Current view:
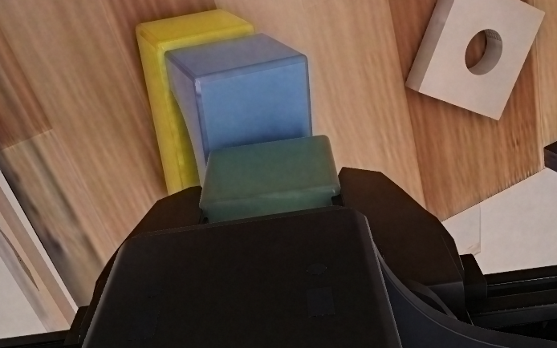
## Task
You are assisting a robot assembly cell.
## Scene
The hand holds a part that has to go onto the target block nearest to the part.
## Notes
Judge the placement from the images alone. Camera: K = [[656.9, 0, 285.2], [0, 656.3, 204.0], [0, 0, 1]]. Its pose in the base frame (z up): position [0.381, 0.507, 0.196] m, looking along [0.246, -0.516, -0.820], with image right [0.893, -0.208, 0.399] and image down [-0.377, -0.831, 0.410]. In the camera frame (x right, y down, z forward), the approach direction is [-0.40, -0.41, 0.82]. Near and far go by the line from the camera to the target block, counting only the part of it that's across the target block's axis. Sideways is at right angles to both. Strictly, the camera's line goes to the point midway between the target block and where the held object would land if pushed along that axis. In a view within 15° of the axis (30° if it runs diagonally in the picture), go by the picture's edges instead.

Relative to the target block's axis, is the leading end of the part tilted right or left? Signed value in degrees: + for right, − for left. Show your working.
Leading end at (276,192)
10 mm back along its center line: (277,211)
If it were straight, that would be at (292,209)
The difference has a component of 12.9 px left
At about 4.26 px/mm, that's 12.9 / 4.26 = 3.0 mm
Its tail end leans asin(3.0 / 10) = 17° that way, so its leading end points right
=> +17

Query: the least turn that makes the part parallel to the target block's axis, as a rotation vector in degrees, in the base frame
[4, 22, 0]

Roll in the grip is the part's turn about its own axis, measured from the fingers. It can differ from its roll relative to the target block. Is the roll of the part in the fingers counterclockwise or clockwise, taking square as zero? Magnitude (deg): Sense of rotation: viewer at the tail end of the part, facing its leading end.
Clockwise, 1 deg

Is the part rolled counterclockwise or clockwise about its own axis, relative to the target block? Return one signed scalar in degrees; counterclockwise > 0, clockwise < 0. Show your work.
Across its leading end, its midline runs from (219,200) to (334,184)
Matched to the target block, that would run from (218,197) to (334,187)
So it's rolled about 3° counterclockwise
=> +3

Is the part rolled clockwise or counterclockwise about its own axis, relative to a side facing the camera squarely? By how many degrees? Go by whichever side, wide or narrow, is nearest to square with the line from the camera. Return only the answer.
Counterclockwise, 6 deg

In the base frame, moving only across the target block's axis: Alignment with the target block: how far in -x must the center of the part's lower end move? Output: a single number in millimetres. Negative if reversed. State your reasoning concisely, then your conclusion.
Move right ≈ 0.2 mm, along [0.90, 0.44, 0.00]
Move away from the camera ≈ -0.2 mm, along [0.44, -0.90, 0.00]
x: 0.2 × 0.9 + -0.2 × 0.44 = 0.1 mm
=> -0.1

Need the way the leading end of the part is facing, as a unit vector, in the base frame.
[0.37, -0.07, -0.93]

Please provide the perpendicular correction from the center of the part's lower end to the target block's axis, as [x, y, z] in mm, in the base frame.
[0.1, 0.3, 0.0]
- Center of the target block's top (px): (265,180)
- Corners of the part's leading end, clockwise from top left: (208,148), (328,131), (339,233), (228,248)
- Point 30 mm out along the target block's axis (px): (316,232)
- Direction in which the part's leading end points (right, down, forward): [-0.03, -0.46, 0.89]
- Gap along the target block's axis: 7.4 mm
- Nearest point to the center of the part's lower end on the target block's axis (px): (276,191)
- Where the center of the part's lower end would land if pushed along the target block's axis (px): (265,181)
